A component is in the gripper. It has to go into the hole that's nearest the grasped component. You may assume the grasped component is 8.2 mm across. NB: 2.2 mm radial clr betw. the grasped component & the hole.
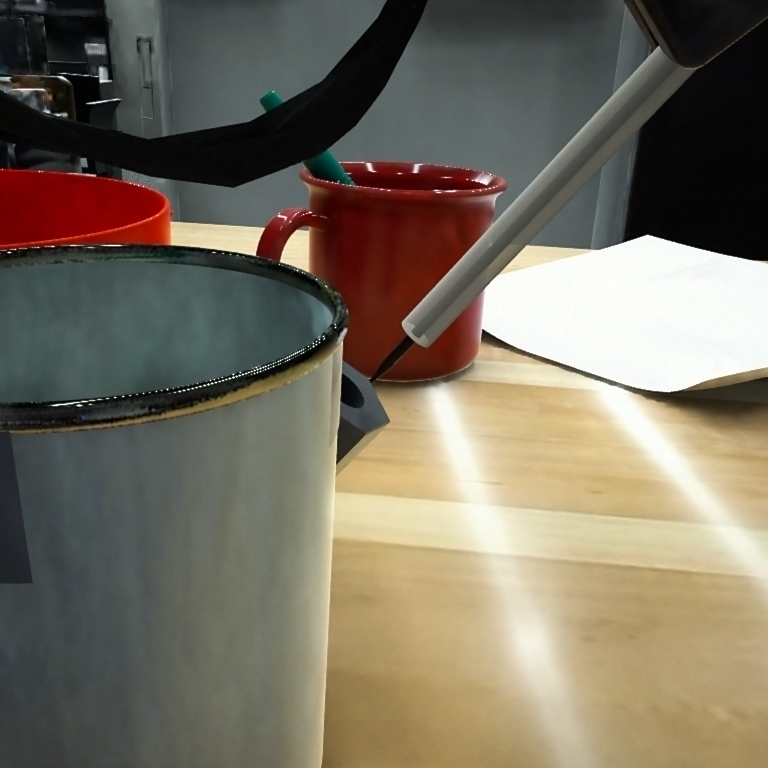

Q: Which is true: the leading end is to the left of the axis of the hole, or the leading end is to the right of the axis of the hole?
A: right
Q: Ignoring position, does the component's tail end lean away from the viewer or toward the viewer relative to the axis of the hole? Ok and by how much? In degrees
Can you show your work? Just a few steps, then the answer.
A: If it were straight, the component would be seen about 66° from end-on
It's seen about 66° from end-on
Its tail end leans 66 - 66 = 0°
Answer: 0°
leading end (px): [370, 381]
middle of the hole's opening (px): [343, 388]
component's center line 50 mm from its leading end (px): [522, 221]
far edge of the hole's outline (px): [351, 380]
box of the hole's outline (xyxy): [321, 368, 364, 408]
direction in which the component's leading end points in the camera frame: [-0.64, 0.66, 0.39]
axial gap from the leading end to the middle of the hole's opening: 5.5 mm
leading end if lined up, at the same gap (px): [358, 372]
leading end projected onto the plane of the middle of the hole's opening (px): [355, 397]
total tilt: 0°
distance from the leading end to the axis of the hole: 3.7 mm
